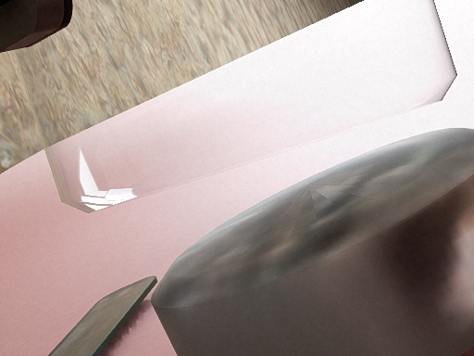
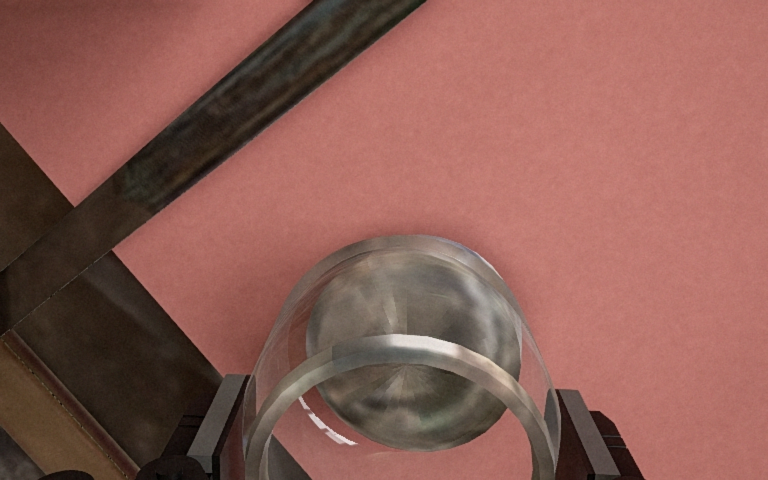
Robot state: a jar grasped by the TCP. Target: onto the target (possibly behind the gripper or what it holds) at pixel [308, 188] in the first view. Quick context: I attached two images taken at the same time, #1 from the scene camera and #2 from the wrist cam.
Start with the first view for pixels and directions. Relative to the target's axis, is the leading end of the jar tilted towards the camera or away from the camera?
towards
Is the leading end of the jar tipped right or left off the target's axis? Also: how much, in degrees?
left, 8°
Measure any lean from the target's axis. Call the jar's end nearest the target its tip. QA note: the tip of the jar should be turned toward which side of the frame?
Right
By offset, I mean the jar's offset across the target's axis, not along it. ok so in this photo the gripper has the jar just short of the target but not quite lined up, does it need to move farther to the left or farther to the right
farther to the right
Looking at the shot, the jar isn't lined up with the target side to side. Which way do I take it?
Right
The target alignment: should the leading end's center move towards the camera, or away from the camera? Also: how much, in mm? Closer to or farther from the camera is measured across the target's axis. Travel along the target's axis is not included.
towards, 6 mm
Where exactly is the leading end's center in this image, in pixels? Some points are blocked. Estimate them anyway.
[264, 157]
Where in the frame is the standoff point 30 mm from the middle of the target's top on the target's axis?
[236, 38]
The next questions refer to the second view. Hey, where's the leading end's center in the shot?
[401, 353]
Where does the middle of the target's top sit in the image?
[405, 363]
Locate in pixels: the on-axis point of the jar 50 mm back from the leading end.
[399, 452]
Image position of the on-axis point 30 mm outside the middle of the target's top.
[386, 413]
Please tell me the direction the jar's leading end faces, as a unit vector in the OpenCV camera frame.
[0.03, -0.29, 0.96]
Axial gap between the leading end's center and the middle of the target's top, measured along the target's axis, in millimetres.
8 mm
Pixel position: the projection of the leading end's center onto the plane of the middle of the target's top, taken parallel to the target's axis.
[405, 342]
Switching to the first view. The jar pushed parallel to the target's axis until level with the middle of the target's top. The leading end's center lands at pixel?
[283, 195]
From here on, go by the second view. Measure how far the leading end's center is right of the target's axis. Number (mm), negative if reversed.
-3
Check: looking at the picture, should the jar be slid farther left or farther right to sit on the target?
Farther right
